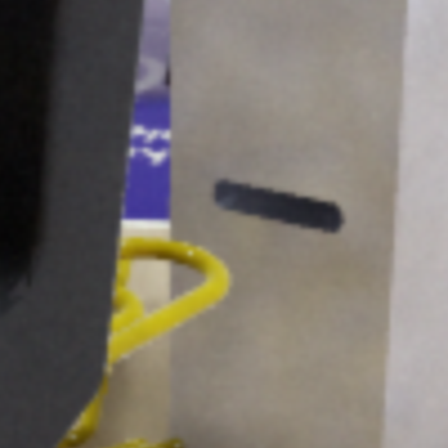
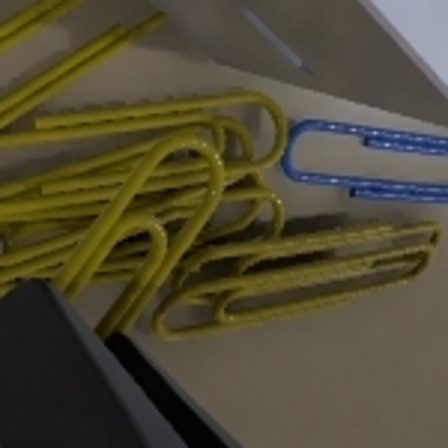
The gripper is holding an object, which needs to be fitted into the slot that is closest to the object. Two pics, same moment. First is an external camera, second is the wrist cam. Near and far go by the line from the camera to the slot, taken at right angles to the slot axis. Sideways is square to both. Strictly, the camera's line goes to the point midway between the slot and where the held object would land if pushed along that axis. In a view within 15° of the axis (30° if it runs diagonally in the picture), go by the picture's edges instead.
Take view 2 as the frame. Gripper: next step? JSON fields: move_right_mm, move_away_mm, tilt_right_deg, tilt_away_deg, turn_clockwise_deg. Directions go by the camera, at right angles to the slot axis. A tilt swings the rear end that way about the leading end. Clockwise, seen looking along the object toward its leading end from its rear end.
{"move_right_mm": -0.3, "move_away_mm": 0.0, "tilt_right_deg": 0, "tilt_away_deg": 1, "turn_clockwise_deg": -5}
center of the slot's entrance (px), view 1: [276, 206]
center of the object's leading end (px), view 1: [194, 252]
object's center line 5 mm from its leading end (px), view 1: [155, 272]
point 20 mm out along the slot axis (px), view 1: [133, 285]
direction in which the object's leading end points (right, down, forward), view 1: [0.55, -0.30, 0.78]
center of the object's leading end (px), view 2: [209, 141]
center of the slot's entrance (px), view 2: [276, 41]
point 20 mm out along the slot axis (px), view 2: [164, 199]
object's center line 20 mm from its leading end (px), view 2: [93, 302]
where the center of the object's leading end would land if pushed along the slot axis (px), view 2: [278, 43]
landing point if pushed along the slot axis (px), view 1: [280, 204]
